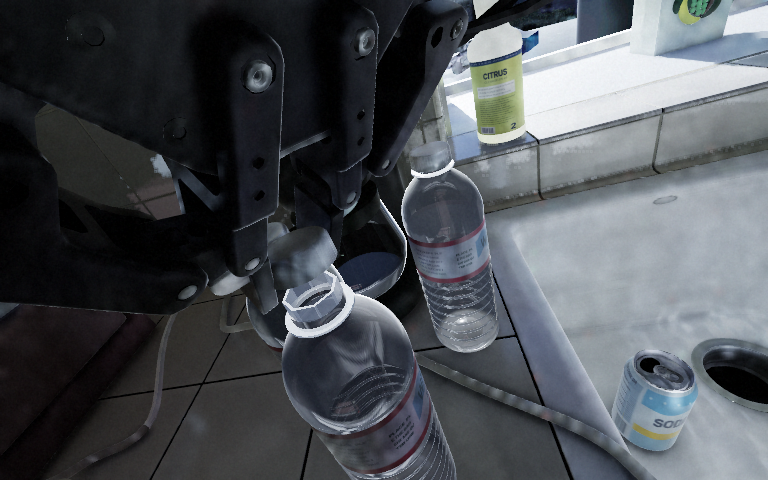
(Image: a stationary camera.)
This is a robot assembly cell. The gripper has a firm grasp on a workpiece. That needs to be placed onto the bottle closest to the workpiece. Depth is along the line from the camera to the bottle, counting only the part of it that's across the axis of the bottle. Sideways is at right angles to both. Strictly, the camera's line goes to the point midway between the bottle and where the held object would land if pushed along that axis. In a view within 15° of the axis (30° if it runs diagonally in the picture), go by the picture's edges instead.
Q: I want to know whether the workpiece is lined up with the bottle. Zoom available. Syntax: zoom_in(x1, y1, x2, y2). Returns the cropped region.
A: zoom_in(240, 210, 380, 350)
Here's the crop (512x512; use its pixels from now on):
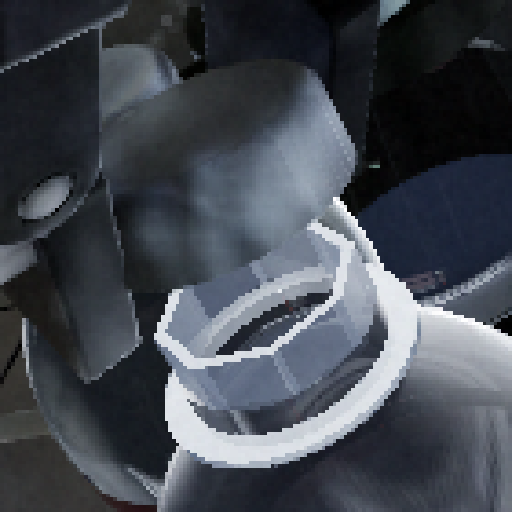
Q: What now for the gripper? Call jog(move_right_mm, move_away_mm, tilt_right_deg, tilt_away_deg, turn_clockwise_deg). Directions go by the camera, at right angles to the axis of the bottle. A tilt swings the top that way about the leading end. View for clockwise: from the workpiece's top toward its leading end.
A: jog(-2.1, -0.5, 0, -6, 0)
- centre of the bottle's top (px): [254, 288]
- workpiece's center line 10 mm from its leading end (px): [191, 132]
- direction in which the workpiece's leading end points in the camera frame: [0.33, 0.84, 0.43]
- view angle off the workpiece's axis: 66°
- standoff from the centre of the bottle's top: 10.8 mm
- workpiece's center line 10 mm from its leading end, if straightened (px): [193, 135]
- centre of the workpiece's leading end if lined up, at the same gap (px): [215, 218]
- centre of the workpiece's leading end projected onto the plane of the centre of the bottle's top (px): [269, 278]
